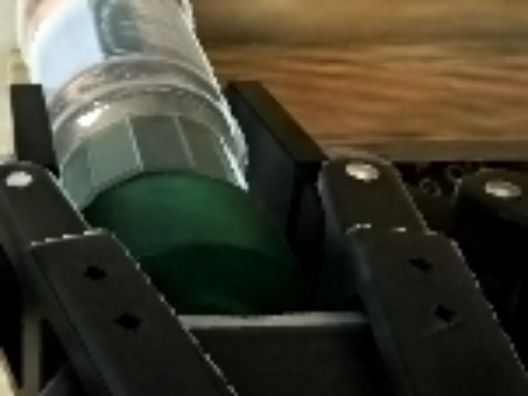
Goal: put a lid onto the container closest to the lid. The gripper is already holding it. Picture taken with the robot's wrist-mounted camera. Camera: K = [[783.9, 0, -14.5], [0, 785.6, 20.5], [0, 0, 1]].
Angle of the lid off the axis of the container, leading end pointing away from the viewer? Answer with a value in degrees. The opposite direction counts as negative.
-1

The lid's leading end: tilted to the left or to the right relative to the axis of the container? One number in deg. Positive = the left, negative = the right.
-1

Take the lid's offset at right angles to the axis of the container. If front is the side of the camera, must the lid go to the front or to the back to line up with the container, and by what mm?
To the front, 2.3 mm.

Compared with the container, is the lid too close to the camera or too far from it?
Too far
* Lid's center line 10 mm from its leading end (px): (179, 306)
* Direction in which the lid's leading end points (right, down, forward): [0.00, -0.50, 0.87]
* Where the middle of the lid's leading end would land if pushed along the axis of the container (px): (163, 247)
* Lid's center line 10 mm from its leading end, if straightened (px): (179, 305)
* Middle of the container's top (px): (161, 238)
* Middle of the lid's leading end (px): (166, 259)
